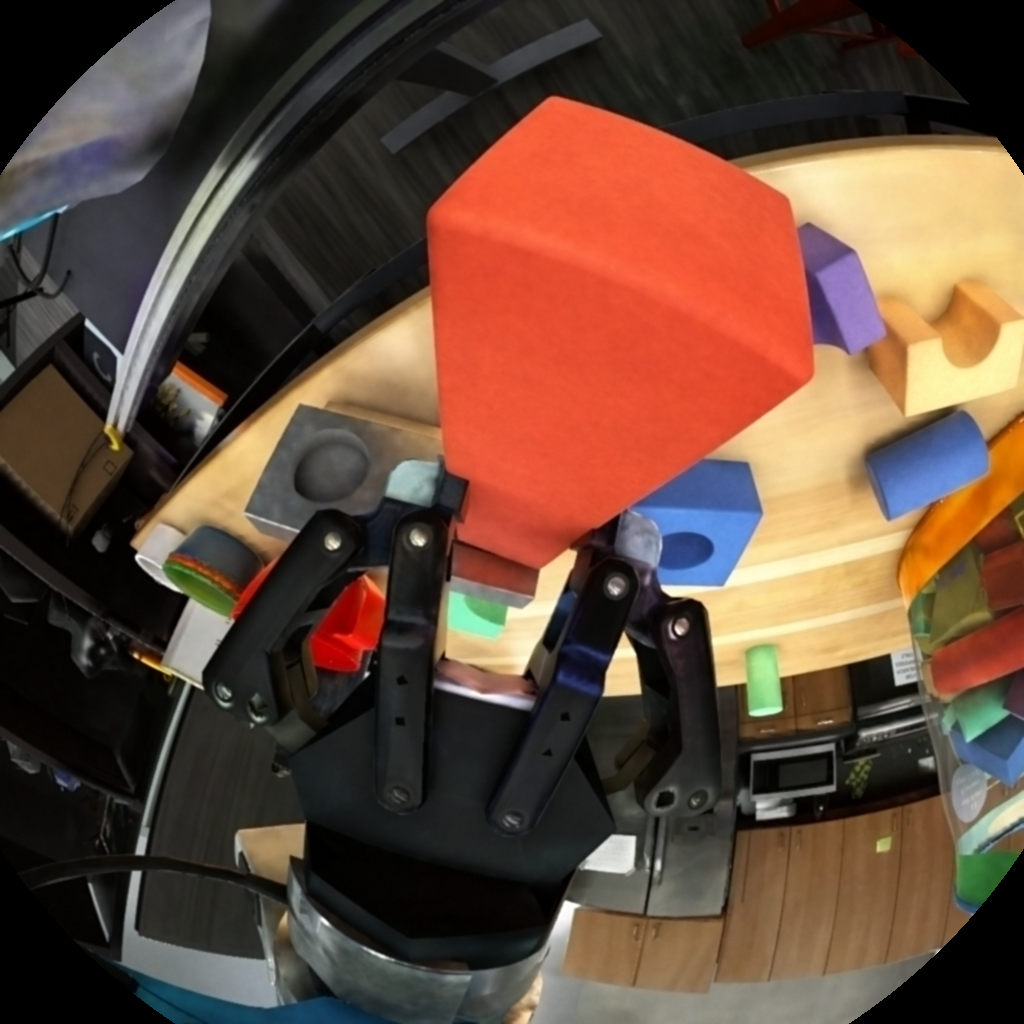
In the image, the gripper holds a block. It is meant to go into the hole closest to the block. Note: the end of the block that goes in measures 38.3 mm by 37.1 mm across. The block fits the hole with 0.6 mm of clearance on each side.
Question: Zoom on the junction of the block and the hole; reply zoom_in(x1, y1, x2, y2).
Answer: zoom_in(320, 190, 790, 660)
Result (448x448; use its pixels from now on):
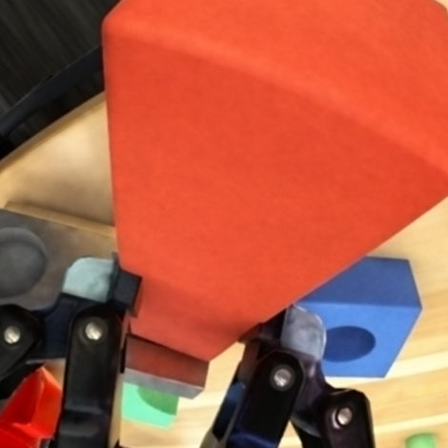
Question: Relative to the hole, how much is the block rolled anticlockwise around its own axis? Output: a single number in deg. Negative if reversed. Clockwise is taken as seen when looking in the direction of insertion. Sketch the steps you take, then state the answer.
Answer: Across its leading end, its midline runs from (146, 293) to (224, 322)
Matched to the hole, that would run from (144, 297) to (225, 318)
So it's rolled about 6° clockwise
Answer: -6
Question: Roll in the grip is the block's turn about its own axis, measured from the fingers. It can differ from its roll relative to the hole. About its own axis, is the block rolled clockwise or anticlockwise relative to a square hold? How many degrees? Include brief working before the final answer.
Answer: Across its leading end, its midline runs from (146, 293) to (224, 322)
Square in the fingers, that would run from (144, 297) to (225, 318)
So it's rolled about 6° clockwise
Answer: 6° clockwise
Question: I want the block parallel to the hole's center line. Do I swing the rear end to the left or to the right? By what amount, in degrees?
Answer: 2° right
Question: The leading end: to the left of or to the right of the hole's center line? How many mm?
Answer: 20.7 mm right
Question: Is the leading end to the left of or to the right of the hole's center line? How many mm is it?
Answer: 20.7 mm right
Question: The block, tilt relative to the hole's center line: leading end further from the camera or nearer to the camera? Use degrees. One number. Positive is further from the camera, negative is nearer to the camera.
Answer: 12
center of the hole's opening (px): (139, 297)
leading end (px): (185, 308)
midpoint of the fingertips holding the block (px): (223, 196)
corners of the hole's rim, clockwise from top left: (111, 251), (189, 272), (171, 348), (86, 325)
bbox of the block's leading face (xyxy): [130, 256, 236, 363]
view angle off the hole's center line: 26°
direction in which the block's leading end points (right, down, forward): [-0.11, 0.24, 0.97]
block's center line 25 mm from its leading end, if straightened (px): (198, 282)
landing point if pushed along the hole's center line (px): (182, 312)
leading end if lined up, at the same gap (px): (141, 292)
